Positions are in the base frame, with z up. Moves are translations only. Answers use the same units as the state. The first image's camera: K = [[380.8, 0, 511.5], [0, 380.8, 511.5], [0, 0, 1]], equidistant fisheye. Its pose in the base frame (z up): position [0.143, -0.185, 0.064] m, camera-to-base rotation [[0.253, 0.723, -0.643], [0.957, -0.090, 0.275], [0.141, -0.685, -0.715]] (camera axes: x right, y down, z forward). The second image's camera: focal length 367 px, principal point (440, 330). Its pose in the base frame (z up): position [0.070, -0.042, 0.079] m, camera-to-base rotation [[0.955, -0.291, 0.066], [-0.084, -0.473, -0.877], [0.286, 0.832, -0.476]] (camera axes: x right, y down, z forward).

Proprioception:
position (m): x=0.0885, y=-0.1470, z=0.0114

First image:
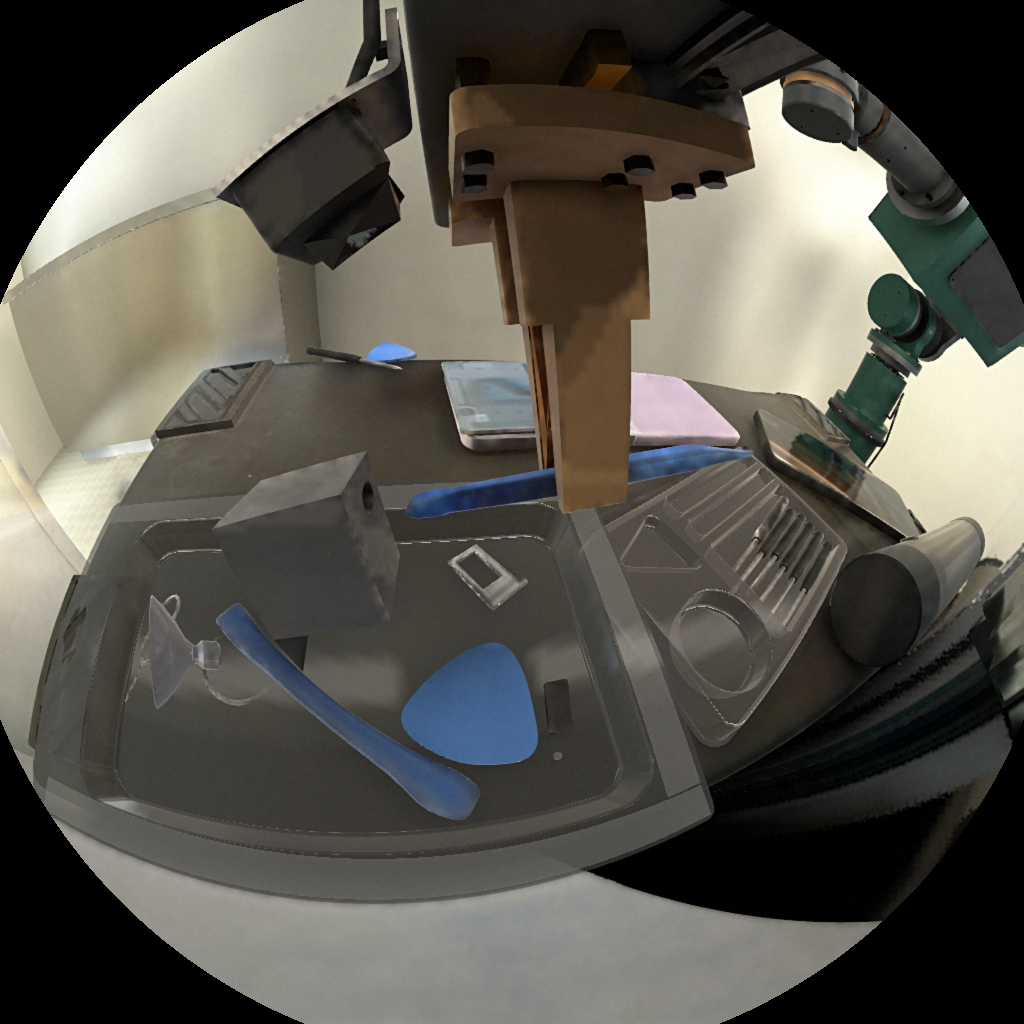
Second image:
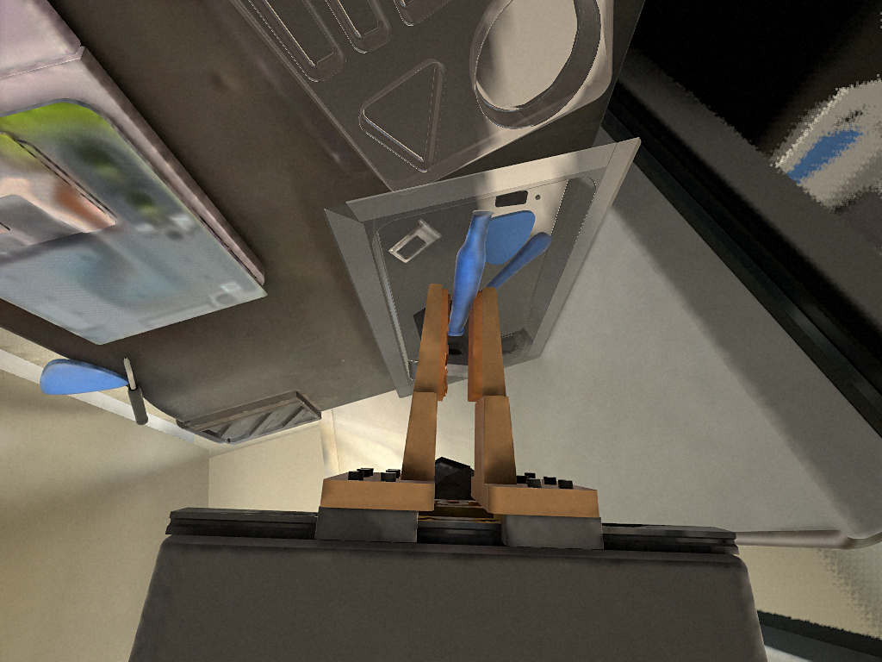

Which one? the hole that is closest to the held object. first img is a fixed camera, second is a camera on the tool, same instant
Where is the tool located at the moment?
x=0.0885, y=-0.1470, z=0.0114
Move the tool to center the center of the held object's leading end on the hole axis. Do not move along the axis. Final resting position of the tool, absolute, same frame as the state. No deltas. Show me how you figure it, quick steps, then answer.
Now at x=0.0885, y=-0.1470, z=0.0114
Move by x=-0.0010, y=-0.0010, z=0.0046
x: 0.0885 - 0.0010 = 0.0875
y: -0.1470 - 0.0010 = -0.1480
z: 0.0114 + 0.0046 = 0.0160
So: x=0.0875, y=-0.1480, z=0.0160
